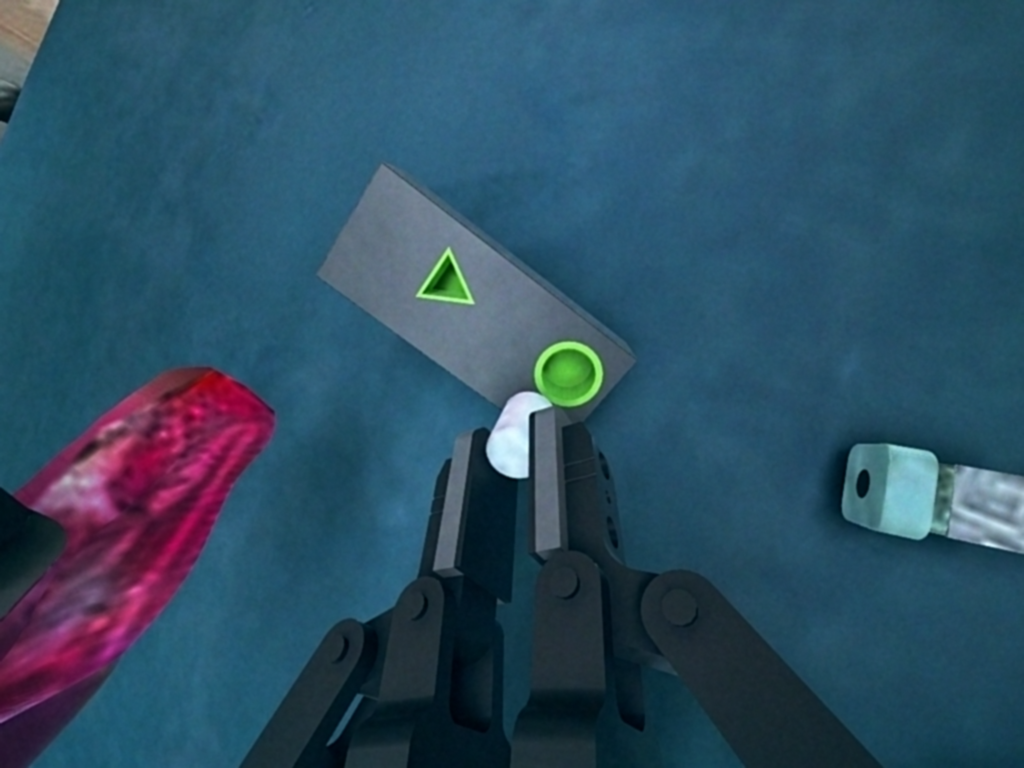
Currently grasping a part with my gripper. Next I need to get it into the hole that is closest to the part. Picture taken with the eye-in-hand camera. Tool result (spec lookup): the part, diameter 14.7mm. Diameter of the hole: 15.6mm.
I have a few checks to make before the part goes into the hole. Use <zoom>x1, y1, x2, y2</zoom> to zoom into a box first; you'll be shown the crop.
<zoom>440, 300, 620, 480</zoom>
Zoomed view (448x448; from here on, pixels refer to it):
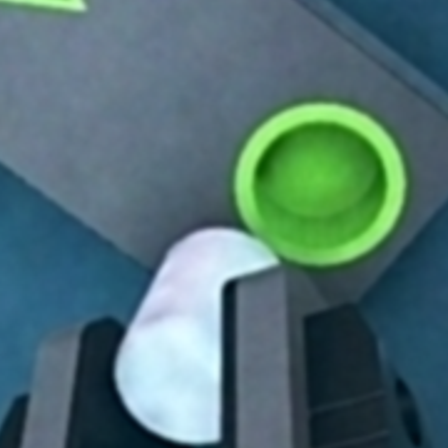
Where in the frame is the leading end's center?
[226, 282]
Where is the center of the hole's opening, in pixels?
[319, 186]
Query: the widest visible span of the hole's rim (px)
136
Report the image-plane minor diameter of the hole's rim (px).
128
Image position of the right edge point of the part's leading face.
[290, 288]
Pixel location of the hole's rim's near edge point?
[321, 120]
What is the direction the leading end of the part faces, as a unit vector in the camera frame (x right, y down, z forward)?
[0.23, -0.44, 0.87]
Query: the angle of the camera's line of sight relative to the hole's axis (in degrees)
17
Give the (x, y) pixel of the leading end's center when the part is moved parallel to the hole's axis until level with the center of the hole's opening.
[228, 259]
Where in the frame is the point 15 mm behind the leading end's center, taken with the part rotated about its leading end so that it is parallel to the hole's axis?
[219, 335]
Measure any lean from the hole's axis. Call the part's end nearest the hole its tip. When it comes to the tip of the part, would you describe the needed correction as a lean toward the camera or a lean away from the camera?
Away
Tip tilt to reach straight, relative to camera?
9° away from the camera.
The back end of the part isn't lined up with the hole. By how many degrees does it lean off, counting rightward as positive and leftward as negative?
-9°
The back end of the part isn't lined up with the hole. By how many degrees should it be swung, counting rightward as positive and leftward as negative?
+9°
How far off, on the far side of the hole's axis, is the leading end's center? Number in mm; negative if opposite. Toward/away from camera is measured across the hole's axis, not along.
9.3
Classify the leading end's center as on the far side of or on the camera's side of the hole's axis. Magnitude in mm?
9.3 mm to the far side
